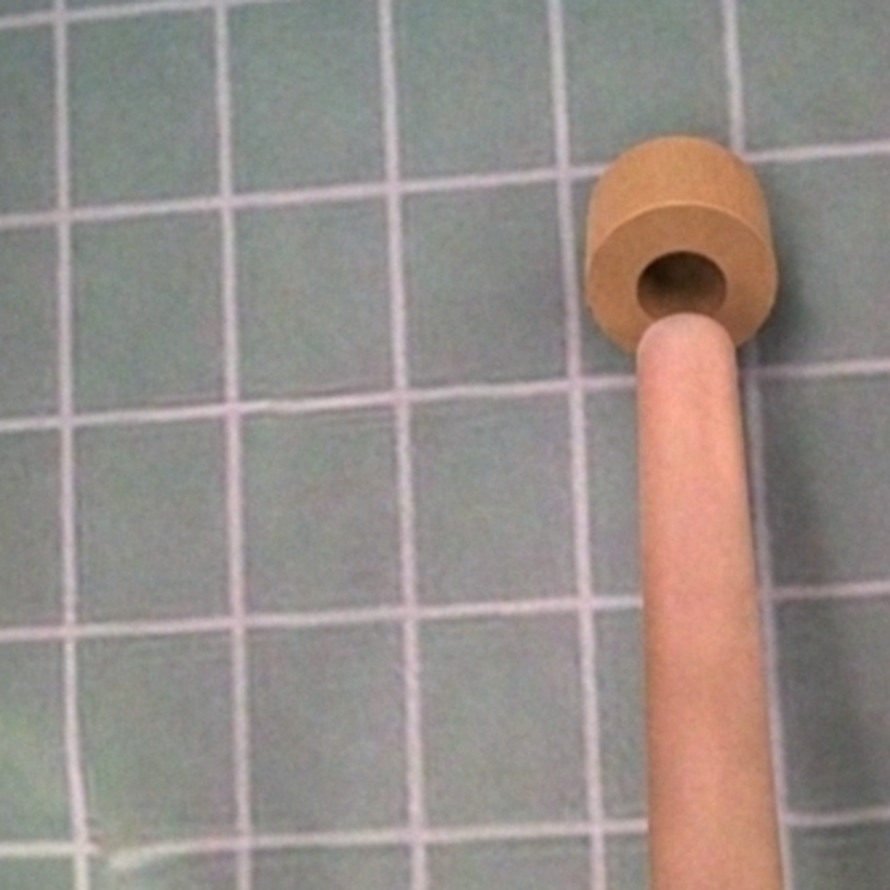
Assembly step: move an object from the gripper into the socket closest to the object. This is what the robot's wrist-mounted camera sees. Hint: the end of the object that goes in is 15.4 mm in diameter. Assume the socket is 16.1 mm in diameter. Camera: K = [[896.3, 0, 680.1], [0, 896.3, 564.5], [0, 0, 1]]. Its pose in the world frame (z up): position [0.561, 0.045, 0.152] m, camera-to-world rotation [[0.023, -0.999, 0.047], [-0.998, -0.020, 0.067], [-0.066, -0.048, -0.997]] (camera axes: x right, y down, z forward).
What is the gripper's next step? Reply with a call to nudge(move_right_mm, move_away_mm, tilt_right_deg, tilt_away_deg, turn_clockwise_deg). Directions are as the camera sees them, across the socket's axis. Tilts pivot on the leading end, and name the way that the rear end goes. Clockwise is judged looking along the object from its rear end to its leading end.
nudge(0.0, 5.8, 0, -6, 0)

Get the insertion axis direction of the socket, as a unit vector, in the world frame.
[0.83, 0.10, -0.55]

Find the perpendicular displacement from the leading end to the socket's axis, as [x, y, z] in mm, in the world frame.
[-3.2, -0.1, -4.8]

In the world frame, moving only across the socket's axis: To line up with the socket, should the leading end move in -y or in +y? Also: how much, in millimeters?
0 mm
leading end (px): (684,337)
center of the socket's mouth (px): (681,290)
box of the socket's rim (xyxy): [636, 251, 726, 327]
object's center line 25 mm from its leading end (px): (692,464)
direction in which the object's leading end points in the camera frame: [-0.04, -0.86, 0.50]
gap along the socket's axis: 20 mm
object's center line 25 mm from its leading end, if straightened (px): (691,451)
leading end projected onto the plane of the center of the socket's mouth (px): (679,262)
